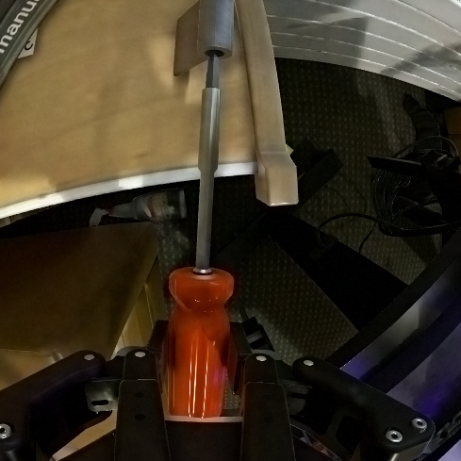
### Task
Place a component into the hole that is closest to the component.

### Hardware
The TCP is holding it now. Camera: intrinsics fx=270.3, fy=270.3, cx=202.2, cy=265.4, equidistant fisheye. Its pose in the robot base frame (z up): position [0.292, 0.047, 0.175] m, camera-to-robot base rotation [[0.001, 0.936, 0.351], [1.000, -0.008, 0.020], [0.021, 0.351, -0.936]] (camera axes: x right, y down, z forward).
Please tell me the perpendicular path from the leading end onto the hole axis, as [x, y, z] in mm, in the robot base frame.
[0.0, 0.5, -3.2]
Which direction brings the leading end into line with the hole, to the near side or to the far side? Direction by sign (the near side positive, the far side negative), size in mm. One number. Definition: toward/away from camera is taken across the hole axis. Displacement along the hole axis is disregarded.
-3.2
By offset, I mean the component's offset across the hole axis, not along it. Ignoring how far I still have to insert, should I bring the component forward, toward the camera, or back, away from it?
I should bring it back.
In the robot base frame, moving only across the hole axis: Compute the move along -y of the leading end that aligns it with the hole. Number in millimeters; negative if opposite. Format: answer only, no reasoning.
-0.5
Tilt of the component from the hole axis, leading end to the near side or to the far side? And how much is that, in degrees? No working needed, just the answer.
far side, 8°
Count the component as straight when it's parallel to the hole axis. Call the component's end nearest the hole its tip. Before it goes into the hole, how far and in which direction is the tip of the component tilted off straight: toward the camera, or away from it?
8° away from the camera
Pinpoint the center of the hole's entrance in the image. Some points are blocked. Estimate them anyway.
(214, 53)
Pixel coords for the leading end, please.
(213, 54)
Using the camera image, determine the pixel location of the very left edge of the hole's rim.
(204, 53)
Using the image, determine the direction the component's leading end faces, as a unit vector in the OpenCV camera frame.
[0.05, -0.98, -0.21]
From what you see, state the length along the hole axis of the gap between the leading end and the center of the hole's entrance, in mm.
1.8 mm
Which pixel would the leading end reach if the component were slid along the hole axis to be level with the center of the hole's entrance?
(213, 50)
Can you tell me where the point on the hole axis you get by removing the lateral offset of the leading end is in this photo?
(214, 56)
